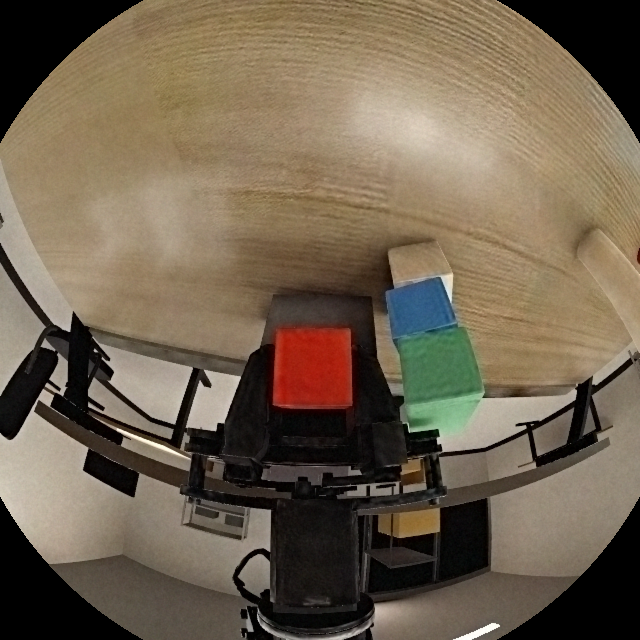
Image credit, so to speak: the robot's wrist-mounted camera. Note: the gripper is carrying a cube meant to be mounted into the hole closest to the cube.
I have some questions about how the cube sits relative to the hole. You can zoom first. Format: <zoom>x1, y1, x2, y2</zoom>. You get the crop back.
<zoom>230, 260, 420, 450</zoom>
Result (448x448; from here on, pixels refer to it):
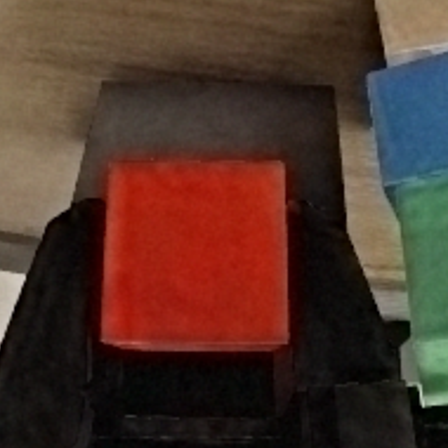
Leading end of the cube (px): [197, 278]
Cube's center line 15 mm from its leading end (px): [194, 265]
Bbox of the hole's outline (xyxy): [72, 225, 247, 376]
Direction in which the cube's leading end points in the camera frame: [0.02, 0.38, 0.93]
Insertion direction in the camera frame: [0.03, 0.64, 0.76]
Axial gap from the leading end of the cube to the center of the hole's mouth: 7.1 mm
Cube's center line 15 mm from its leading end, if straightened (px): [193, 240]
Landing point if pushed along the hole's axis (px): [199, 293]
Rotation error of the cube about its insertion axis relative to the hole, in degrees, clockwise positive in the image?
-3
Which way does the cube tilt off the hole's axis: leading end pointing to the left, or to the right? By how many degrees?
3° right
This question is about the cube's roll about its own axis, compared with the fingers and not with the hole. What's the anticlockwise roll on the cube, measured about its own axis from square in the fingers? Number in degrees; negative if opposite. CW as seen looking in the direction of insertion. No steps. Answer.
0
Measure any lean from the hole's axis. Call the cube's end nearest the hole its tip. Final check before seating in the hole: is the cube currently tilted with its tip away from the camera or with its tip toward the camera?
It is tilted with its tip 18° away from the camera.
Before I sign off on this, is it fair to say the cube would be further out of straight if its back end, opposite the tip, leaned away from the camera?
No
